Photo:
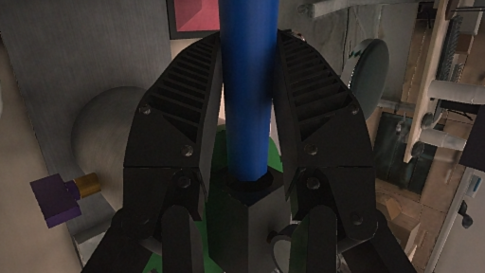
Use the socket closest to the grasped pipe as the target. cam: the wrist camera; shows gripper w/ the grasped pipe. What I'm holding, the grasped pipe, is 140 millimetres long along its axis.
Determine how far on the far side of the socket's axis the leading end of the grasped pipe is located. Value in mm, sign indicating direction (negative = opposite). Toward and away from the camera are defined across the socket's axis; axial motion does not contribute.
+2.6
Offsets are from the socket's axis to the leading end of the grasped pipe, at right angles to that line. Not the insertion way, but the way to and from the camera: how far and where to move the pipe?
2.6 mm closer to the camera
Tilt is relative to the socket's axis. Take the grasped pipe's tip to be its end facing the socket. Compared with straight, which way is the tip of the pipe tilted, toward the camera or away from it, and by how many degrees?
Away from the camera, 15°
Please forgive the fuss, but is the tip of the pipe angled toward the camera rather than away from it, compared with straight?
No
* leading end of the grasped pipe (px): [247, 167]
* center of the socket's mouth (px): [248, 177]
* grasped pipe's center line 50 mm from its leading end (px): [248, 93]
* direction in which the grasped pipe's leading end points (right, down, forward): [0.01, 0.77, 0.63]
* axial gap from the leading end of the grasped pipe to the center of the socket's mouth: 5.0 mm
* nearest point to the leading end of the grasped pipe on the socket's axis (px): [248, 170]
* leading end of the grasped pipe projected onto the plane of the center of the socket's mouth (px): [247, 175]
